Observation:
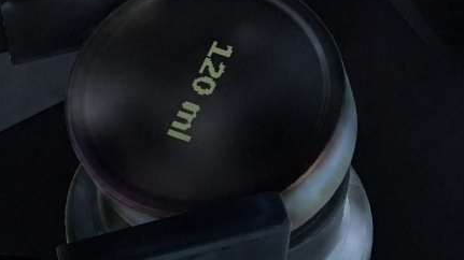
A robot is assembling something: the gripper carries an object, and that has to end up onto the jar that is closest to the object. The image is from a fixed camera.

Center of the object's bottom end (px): (220, 129)
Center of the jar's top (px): (222, 154)
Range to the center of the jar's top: 30.0 cm
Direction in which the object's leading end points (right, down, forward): [0.25, 0.46, 0.85]
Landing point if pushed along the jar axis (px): (219, 156)
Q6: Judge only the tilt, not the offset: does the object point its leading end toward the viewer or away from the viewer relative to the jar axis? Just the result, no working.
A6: Away
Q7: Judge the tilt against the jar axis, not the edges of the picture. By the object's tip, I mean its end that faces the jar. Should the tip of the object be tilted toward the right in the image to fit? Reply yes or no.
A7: no
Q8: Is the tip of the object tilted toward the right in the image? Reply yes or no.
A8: yes
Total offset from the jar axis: 0.8 mm
